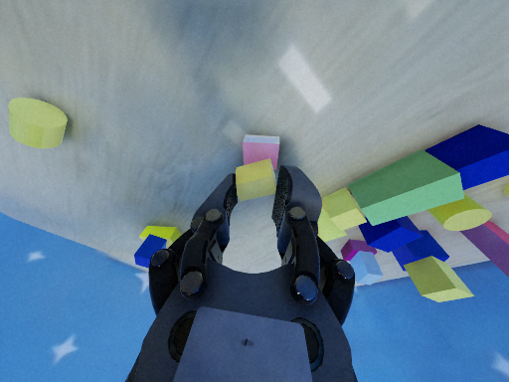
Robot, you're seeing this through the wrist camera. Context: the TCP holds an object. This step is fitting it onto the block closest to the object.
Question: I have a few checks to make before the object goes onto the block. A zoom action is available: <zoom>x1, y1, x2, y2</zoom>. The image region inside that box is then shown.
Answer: <zoom>210, 110, 310, 210</zoom>
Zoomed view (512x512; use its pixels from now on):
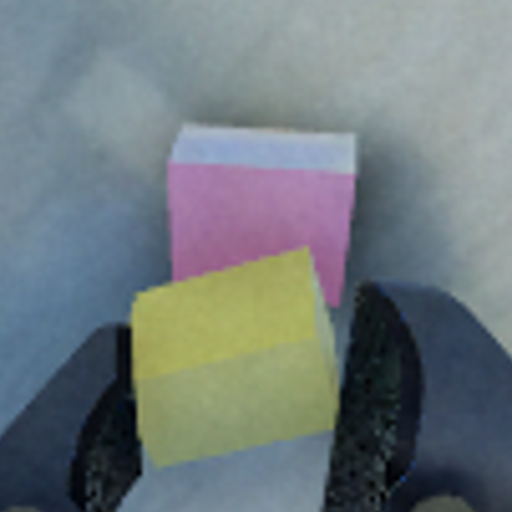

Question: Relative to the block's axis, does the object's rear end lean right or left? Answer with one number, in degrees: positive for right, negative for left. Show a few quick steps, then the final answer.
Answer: Leading end at [235, 312]
20 mm back along its center line: [230, 382]
If it were straight, that would be at [221, 384]
The difference has a component of 9.5 px right
At about 6.54 px/mm, that's 9.5 / 6.54 = 1.5 mm
Its rear end leans asin(1.5 / 20) = 4° that way, so its leading end points left
Answer: 4

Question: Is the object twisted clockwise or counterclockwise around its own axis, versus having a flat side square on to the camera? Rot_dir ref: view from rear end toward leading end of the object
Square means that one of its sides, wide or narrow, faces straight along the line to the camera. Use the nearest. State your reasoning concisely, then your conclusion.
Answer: Across its leading end, its midline runs from [154, 333] to [321, 289]
Square to the camera, that would run from [148, 306] to [322, 318]
So it's rolled about 21° counterclockwise
Answer: counterclockwise

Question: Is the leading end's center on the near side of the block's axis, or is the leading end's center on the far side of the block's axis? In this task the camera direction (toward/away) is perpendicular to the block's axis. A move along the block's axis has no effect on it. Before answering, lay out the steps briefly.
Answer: Leading end at [235, 312], block at [258, 236]
Gap along the axis ≈ 3.6 mm
Pushed straight on, it lands at [238, 300]
Its miss has a component of 66.7 px to the far side
Scale that way ≈ 5.19 px/mm
Offset = 66.7 / 5.19 = 12.9 mm
Answer: far side

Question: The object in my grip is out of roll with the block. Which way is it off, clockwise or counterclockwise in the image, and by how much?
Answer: Counterclockwise, by 19°.

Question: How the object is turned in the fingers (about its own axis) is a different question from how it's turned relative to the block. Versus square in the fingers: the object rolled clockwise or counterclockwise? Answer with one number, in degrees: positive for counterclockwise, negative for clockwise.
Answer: 19

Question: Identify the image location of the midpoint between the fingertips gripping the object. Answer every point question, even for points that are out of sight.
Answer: [240, 341]

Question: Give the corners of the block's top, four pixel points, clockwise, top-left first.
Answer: [167, 160], [357, 172], [340, 306], [172, 293]

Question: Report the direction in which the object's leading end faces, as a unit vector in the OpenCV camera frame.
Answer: [0.04, -0.63, 0.77]

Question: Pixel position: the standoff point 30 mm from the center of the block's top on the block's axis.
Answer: [238, 341]

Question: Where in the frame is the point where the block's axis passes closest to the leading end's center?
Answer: [256, 247]
